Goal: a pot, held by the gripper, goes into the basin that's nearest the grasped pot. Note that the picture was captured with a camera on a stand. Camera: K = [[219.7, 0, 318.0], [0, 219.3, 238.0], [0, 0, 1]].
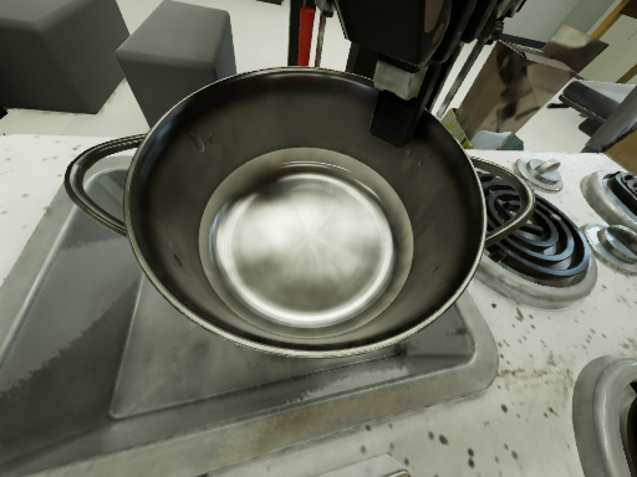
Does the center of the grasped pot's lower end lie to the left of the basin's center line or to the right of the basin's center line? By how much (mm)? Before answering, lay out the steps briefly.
Leading end at (308, 236), basin at (269, 253)
Gap along the axis ≈ 10.4 mm
Pushed straight in, it lands at (306, 244)
Its miss has a component of 36.4 px right
Scale that way ≈ 1.56 px/mm
Offset = 36.4 / 1.56 = 23.3 mm
Final answer: 23.3 mm right
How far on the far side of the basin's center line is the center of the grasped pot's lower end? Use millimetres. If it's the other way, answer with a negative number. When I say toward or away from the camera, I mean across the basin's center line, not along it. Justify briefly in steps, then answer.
Leading end at (308, 236), basin at (269, 253)
Gap along the axis ≈ 10.4 mm
Pushed straight in, it lands at (306, 244)
Its miss has a component of 12.2 px to the far side
Scale that way ≈ 1.33 px/mm
Offset = 12.2 / 1.33 = 9.2 mm
Final answer: 9.2
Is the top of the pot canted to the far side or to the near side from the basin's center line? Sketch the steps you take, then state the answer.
Leading end at (308, 236)
50 mm back along its center line: (315, 184)
If it were straight, that would be at (323, 173)
The difference has a component of 11.2 px to the near side
At about 1.58 px/mm, that's 11.2 / 1.58 = 7.1 mm
Its top leans asin(7.1 / 50) = 8° that way, so its leading end points to the far side
Final answer: Near side
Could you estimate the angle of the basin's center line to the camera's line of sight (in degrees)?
29
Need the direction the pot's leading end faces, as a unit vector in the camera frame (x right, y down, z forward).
[-0.10, 0.43, 0.90]
